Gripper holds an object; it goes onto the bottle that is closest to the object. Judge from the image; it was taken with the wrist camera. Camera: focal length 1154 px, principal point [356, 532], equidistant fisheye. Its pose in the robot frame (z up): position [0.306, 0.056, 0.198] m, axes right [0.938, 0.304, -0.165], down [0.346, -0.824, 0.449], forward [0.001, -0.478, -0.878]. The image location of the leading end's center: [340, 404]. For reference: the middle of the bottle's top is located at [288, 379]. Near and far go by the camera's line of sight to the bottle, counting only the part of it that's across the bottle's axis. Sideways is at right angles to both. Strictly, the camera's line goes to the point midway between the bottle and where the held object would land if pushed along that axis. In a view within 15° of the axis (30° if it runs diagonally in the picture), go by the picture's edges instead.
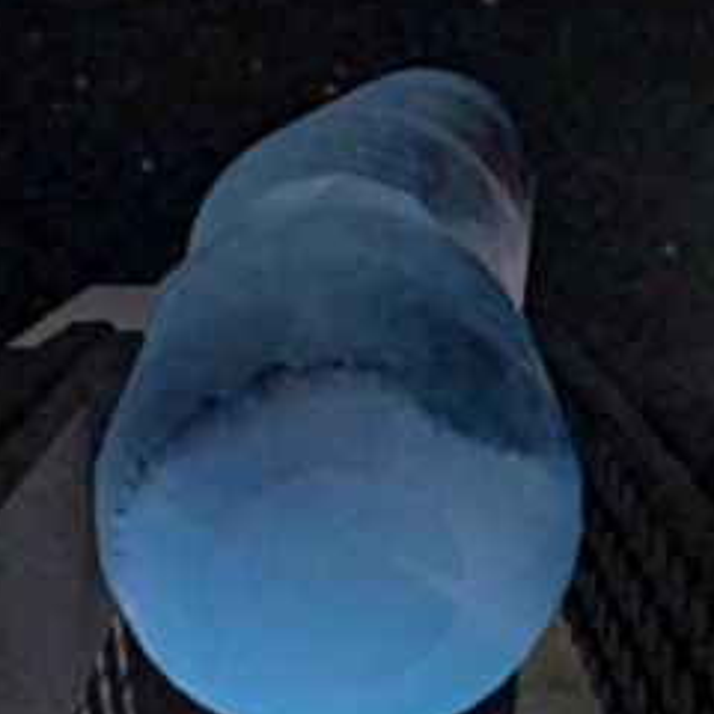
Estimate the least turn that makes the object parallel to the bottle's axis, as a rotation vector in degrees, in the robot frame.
[1, -10, 0]

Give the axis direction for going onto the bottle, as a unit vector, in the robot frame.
[0.00, 0.00, -1.00]

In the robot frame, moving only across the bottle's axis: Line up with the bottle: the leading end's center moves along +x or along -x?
-x
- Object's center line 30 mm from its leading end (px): [336, 568]
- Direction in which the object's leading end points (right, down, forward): [-0.01, -0.49, 0.87]
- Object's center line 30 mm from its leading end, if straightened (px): [266, 549]
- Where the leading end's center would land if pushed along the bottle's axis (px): [350, 384]
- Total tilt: 10 deg
